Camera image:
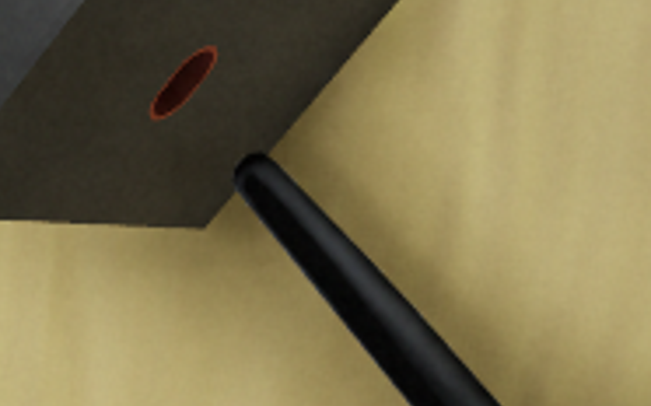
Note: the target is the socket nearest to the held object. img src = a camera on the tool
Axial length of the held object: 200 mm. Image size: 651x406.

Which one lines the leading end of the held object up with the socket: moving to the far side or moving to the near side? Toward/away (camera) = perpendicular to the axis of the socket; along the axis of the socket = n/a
Near side

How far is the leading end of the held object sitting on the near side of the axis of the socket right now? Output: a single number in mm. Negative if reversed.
-7.8

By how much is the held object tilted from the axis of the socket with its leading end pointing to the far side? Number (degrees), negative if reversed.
1.0

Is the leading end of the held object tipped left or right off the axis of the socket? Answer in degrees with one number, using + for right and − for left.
3.3
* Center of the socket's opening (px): (183, 83)
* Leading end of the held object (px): (242, 160)
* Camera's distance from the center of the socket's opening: 12.8 cm
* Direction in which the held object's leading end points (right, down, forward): [-0.63, -0.74, 0.22]
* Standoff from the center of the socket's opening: 5.7 mm
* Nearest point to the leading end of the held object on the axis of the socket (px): (226, 128)
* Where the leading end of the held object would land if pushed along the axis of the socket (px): (201, 118)
